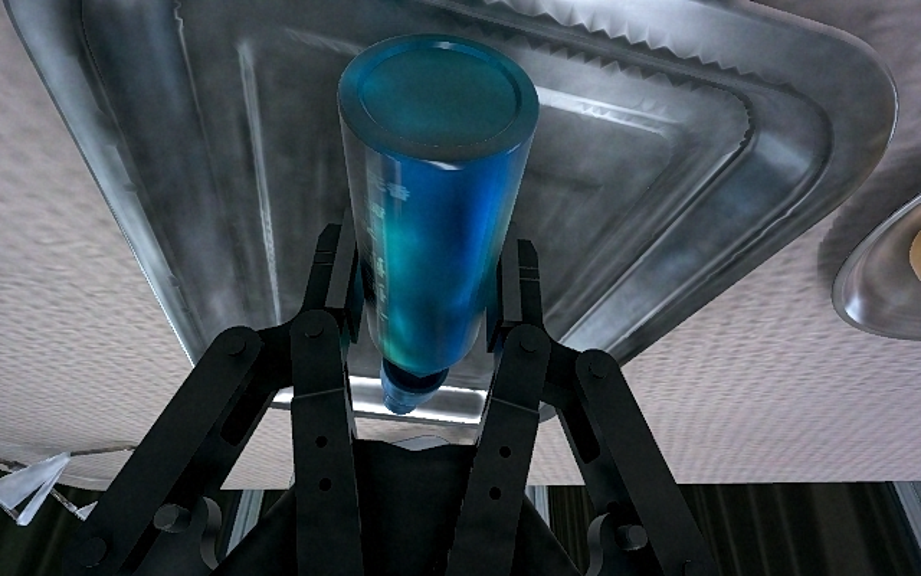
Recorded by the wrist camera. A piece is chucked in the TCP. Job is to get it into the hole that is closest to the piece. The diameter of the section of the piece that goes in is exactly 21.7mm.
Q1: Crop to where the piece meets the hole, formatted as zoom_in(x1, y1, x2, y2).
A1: zoom_in(340, 220, 540, 420)
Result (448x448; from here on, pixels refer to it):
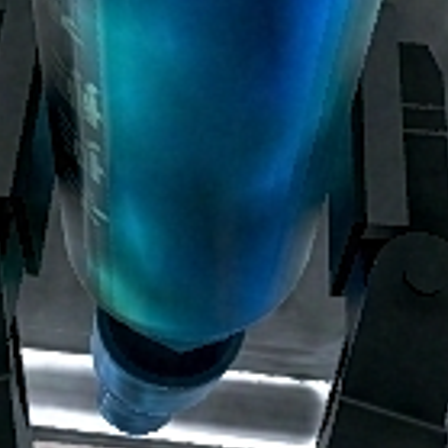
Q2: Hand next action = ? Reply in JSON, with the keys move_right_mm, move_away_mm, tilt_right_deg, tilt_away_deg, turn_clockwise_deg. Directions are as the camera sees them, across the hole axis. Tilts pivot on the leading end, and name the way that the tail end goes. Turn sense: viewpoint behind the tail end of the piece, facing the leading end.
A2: {"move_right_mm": -0.3, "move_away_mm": 0.1, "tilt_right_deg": 8, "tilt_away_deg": 3, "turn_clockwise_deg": 0}
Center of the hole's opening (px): (172, 316)
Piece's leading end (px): (185, 291)
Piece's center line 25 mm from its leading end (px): (189, 227)
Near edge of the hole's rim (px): (147, 373)
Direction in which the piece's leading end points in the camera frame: [-0.09, 0.52, 0.85]
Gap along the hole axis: 12.0 mm
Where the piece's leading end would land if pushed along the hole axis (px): (173, 317)
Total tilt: 9°
